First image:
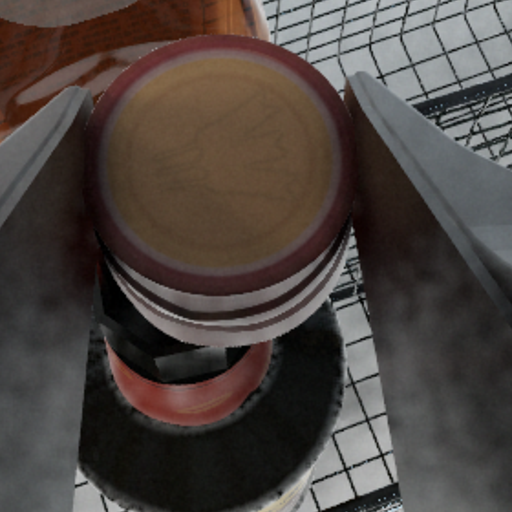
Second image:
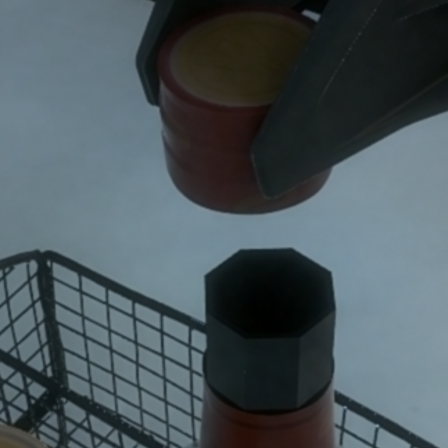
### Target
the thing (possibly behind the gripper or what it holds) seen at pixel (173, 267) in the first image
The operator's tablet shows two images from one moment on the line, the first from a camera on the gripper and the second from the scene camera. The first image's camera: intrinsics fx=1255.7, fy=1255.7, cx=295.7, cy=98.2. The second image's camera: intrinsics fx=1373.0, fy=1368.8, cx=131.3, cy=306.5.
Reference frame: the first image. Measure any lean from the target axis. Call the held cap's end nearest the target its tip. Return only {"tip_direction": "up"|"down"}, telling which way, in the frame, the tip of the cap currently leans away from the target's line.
{"tip_direction": "down"}
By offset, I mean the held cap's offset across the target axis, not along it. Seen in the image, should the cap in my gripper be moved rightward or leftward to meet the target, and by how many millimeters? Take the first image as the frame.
Leftward, 8.6 mm
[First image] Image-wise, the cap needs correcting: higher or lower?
Higher
